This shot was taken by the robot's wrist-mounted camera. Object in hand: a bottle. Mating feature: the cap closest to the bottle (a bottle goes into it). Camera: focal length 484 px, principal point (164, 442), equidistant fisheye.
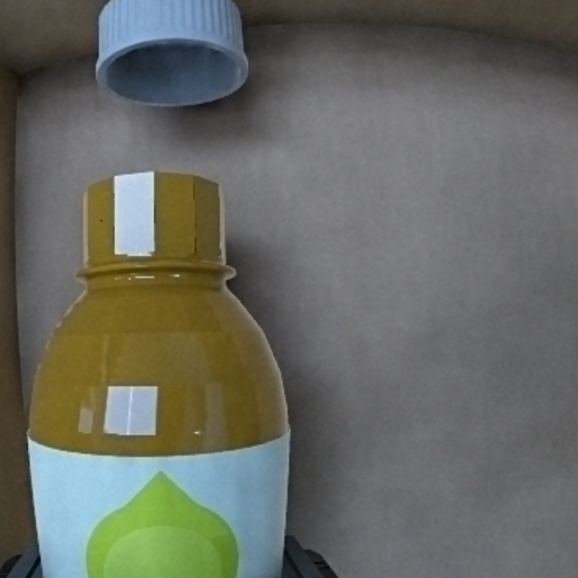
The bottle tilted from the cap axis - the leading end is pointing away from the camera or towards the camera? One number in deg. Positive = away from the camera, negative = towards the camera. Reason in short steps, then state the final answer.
If it were straight, the bottle would be seen about 74° from end-on
It's seen about 74° from end-on
Its tail end leans 74 - 74 = 0°
=> 0
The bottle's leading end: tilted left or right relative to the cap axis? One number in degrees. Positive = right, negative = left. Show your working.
Leading end at (153, 193)
50 mm back along its center line: (158, 386)
If it were straight, that would be at (160, 386)
The difference has a component of 2.0 px left
At about 3.92 px/mm, that's 2.0 / 3.92 = 0.5 mm
Its tail end leans asin(0.5 / 50) = 1° that way, so its leading end points right
=> 1
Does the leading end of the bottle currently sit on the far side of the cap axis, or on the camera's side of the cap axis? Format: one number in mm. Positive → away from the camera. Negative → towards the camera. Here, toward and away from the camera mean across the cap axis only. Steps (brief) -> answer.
Leading end at (153, 193), cap at (172, 76)
Gap along the axis ≈ 36.6 mm
Pushed straight in, it lands at (149, 71)
Its miss has a component of 5.5 px towards the camera
Scale that way ≈ 1.67 px/mm
Offset = 5.5 / 1.67 = 3.3 mm
=> -3.3
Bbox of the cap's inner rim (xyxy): [104, 42, 239, 103]
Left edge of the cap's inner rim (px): (104, 80)
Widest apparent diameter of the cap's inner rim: 136 px
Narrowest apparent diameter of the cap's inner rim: 61 px
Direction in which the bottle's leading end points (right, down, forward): [-0.02, -0.97, -0.23]
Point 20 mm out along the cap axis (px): (175, 138)
